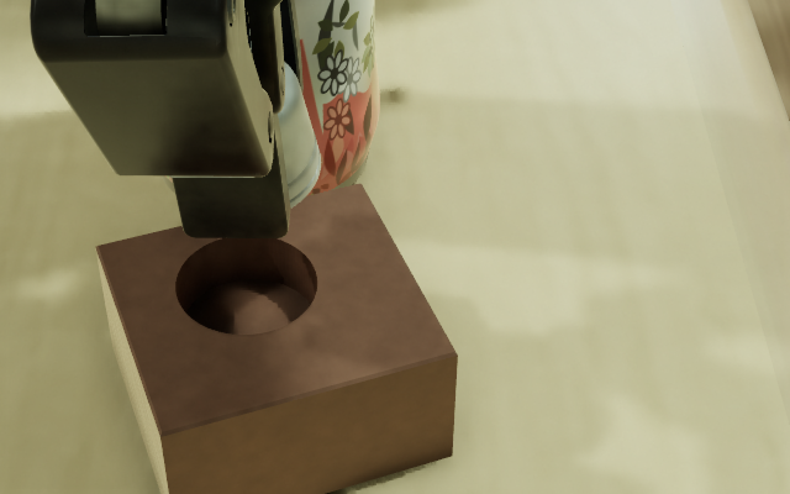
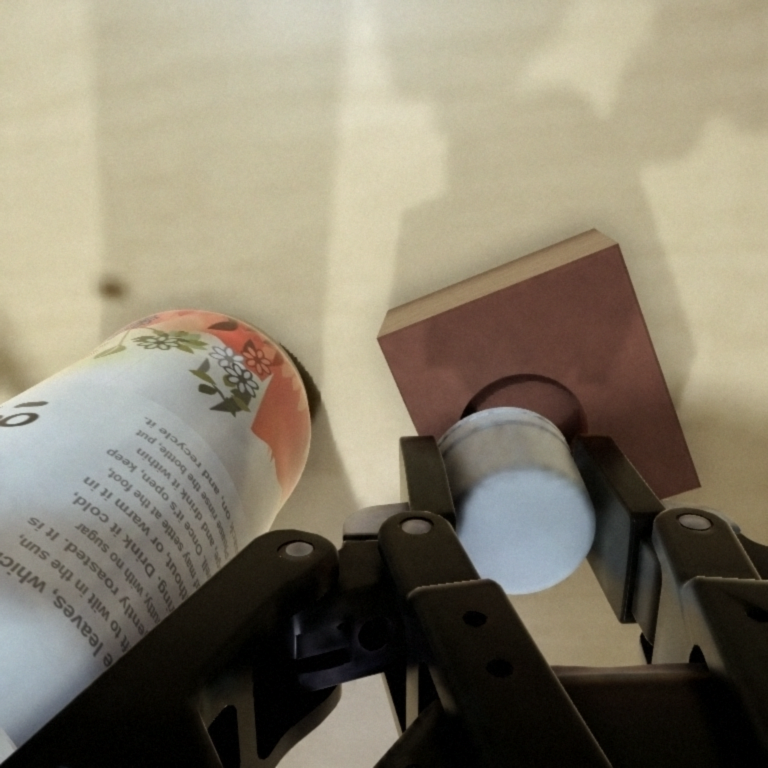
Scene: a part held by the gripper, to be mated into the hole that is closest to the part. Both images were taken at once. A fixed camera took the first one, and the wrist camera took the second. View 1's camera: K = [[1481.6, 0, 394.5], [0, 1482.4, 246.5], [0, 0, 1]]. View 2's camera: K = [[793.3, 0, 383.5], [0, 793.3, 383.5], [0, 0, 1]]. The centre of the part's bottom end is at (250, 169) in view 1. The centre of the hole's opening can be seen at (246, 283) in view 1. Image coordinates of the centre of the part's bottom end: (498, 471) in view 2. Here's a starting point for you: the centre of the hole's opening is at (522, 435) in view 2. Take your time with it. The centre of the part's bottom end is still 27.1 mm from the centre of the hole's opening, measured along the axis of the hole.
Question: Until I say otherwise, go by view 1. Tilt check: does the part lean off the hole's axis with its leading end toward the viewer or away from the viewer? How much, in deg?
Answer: 6 degrees away
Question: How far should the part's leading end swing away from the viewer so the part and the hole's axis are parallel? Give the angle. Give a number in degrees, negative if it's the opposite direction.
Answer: -6
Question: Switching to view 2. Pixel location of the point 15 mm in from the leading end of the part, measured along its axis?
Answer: (510, 507)
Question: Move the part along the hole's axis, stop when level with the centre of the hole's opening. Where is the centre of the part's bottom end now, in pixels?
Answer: (492, 428)
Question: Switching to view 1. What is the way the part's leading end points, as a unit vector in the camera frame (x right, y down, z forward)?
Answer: [0.10, 0.65, 0.75]
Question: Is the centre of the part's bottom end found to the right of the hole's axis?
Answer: Yes
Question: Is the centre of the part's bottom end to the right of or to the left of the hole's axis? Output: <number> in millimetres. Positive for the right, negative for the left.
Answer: 2.8
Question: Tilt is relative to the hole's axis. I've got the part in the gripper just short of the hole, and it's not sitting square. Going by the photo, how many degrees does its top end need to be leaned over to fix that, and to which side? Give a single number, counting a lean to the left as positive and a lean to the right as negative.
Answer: -7°
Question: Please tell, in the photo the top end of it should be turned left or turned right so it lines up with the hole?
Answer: right
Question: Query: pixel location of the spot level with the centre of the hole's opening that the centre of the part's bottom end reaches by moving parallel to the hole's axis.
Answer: (257, 261)
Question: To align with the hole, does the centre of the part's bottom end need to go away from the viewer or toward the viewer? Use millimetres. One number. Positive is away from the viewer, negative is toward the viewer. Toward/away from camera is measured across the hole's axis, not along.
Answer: -7.0
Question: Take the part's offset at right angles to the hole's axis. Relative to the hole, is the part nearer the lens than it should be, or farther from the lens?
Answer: Farther
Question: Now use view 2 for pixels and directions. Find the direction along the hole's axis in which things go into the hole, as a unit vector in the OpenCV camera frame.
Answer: [0.09, -0.29, 0.95]
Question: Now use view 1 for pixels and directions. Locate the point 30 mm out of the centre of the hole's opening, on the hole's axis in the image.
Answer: (238, 181)
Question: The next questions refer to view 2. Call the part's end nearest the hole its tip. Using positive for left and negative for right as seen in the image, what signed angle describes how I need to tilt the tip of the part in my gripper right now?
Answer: -5°
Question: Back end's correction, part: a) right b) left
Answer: b
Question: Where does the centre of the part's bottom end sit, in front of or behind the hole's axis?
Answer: In front
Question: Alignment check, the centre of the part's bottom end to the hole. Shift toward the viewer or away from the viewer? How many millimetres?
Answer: 3.1 mm away
